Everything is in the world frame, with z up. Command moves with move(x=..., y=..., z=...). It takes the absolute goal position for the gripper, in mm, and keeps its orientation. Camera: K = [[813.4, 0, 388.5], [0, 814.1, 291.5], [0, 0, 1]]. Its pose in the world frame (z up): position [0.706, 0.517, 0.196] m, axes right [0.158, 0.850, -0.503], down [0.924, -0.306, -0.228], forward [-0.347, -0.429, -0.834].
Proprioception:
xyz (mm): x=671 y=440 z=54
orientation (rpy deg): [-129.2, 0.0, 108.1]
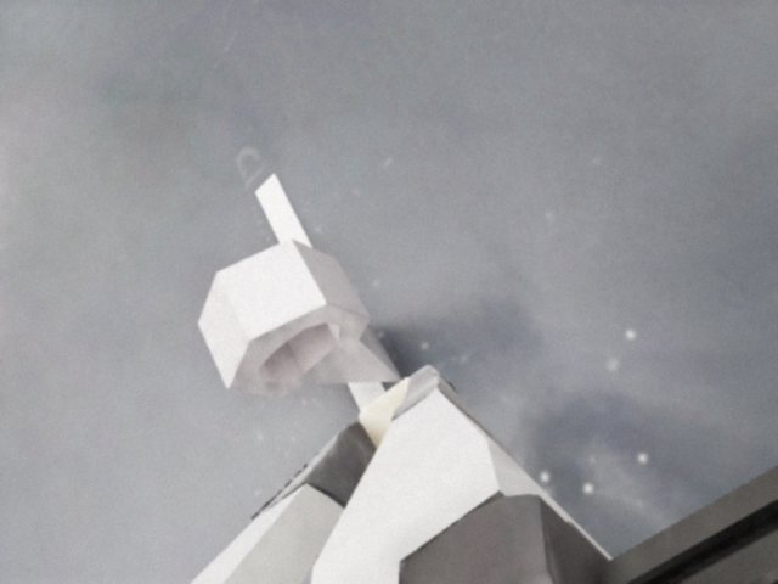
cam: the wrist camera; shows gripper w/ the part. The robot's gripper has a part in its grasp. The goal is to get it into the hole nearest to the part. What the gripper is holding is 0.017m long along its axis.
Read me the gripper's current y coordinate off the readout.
440 mm
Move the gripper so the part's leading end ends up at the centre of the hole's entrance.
move(x=660, y=425, z=61)
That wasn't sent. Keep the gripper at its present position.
move(x=671, y=440, z=54)
